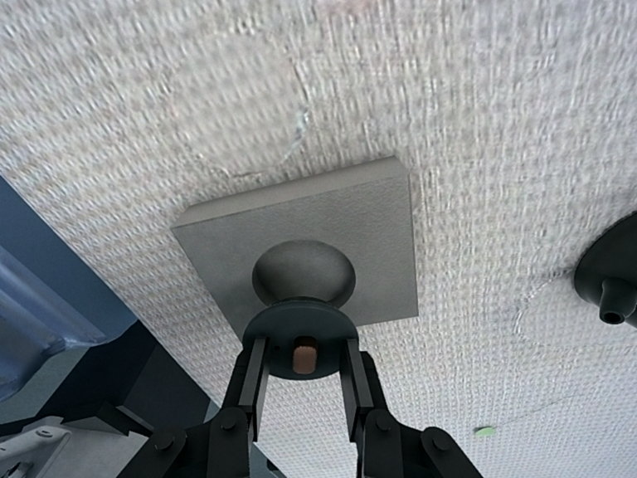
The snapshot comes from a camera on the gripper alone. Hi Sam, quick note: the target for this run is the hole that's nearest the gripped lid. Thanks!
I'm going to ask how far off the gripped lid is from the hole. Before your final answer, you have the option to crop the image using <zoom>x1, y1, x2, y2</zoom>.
<zoom>210, 190, 390, 370</zoom>
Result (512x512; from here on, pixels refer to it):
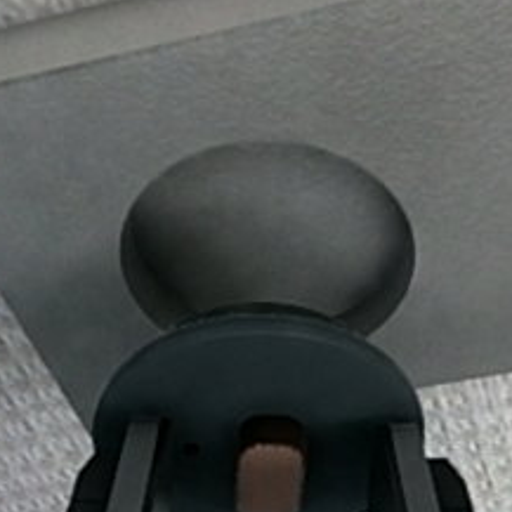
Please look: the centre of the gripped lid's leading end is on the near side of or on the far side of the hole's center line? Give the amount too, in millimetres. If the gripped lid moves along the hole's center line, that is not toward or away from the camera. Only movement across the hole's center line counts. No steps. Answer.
far side, 12 mm
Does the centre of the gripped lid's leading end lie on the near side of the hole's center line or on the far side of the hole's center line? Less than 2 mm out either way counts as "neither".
far side
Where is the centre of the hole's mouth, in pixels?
(268, 263)
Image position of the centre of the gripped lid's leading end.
(261, 392)
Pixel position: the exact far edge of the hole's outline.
(263, 364)
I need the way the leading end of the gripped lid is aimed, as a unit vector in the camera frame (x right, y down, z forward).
[-0.03, -0.53, 0.85]
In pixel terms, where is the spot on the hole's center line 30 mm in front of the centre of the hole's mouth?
(262, 375)
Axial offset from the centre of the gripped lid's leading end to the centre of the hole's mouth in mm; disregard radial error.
24 mm
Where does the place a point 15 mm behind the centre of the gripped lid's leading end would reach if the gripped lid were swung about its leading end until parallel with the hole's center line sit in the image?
(258, 460)
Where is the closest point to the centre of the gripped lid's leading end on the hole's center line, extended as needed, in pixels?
(263, 349)
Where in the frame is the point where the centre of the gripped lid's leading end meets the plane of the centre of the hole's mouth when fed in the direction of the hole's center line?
(265, 305)
